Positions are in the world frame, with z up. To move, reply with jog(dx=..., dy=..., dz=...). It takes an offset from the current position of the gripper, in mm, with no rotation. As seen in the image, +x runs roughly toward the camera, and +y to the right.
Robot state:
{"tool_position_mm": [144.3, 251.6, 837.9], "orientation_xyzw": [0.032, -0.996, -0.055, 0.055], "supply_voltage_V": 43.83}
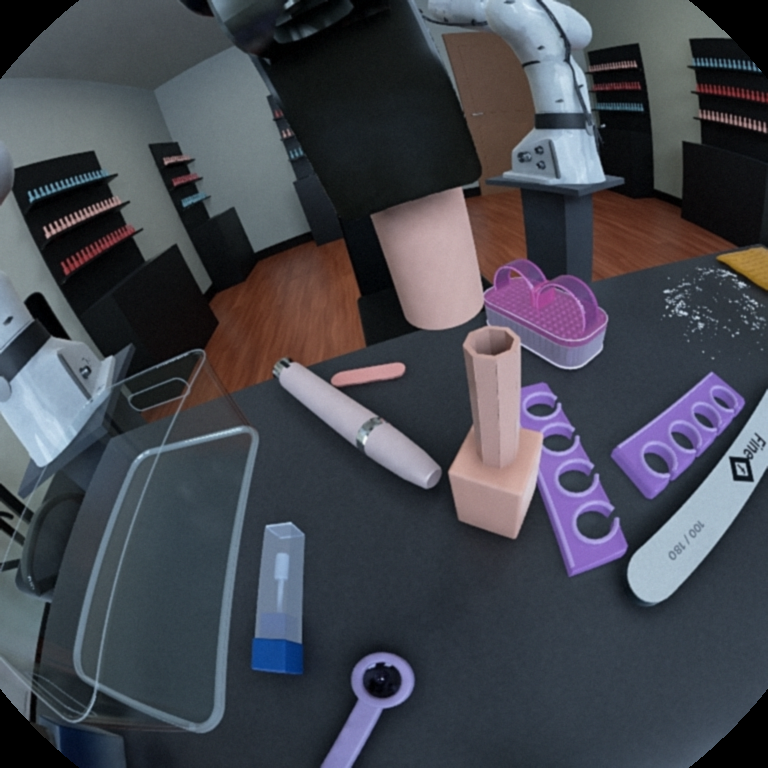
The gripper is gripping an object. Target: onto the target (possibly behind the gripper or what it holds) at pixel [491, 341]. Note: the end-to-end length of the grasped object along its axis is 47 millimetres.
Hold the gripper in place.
jog(dx=0.0, dy=0.0, dz=0.0)

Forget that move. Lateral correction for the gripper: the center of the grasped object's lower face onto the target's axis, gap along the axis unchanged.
jog(dx=0.5, dy=9.7, dz=0.0)
